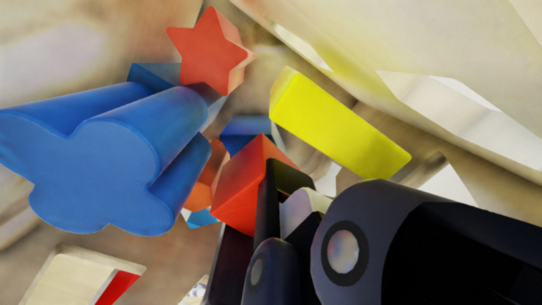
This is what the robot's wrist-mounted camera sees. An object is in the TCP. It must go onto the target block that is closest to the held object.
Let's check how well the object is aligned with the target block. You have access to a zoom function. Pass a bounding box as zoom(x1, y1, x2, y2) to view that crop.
zoom(190, 110, 340, 260)
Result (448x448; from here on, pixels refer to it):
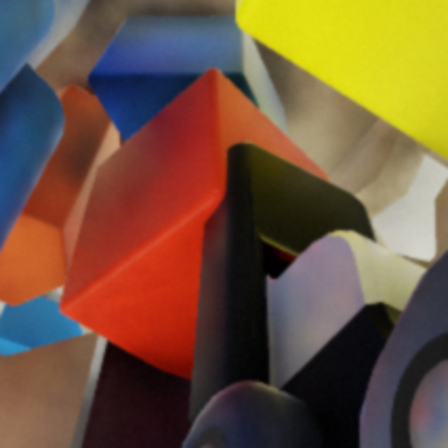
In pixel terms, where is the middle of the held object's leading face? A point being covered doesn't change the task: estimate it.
(213, 170)
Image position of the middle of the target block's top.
(200, 139)
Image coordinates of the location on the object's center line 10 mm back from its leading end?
(211, 205)
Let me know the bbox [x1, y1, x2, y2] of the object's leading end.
[95, 61, 329, 258]
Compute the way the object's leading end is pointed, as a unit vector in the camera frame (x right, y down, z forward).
[-0.01, -0.49, 0.87]
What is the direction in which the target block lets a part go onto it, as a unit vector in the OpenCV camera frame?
[0.00, -0.47, 0.88]
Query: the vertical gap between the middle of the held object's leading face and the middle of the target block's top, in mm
13.3 mm
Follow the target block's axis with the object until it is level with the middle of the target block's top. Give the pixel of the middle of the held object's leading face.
(216, 135)
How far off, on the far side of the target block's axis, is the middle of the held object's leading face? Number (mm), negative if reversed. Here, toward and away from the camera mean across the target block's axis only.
-1.3
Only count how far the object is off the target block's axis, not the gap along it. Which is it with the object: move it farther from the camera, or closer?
Move it farther from the camera, 1.3 mm.
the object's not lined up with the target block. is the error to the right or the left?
to the right
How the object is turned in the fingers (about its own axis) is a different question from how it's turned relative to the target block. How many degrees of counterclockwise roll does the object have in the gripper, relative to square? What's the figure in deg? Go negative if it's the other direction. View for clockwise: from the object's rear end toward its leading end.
-14
